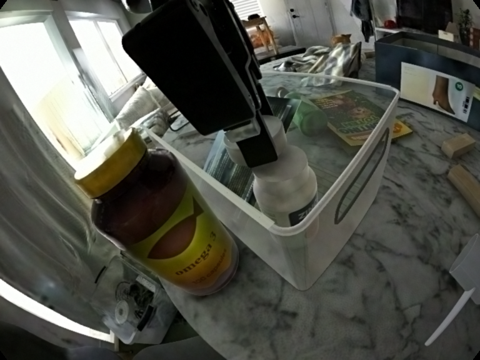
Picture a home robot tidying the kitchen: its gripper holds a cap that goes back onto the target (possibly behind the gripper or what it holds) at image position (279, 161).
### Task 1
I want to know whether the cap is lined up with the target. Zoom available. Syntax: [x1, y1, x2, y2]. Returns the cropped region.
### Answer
[190, 100, 320, 230]
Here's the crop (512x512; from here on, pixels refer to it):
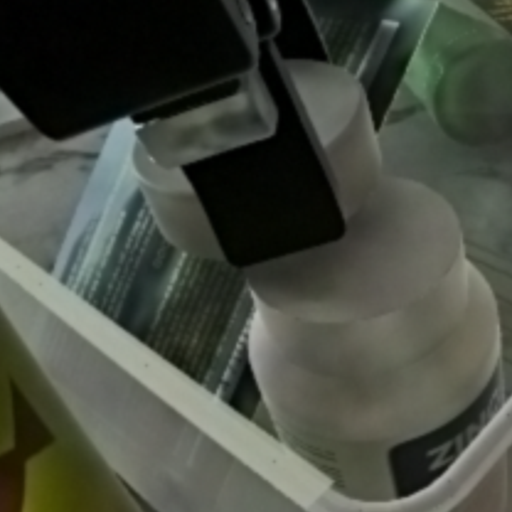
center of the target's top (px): [350, 241]
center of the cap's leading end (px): [266, 182]
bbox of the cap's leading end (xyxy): [157, 118, 381, 261]
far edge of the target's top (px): [329, 180]
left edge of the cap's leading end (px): [156, 217]
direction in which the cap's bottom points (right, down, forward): [0.33, 0.70, 0.64]
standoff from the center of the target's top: 4 mm
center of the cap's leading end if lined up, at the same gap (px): [346, 223]
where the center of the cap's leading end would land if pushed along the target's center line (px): [272, 198]
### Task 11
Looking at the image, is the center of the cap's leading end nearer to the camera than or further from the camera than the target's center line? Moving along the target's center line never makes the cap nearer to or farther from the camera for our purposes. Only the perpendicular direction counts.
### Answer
further
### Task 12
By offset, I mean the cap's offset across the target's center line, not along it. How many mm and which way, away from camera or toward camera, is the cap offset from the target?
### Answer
20 mm away from the camera.
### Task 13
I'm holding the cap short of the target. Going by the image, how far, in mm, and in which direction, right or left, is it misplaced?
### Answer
12 mm, left
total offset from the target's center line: 23 mm
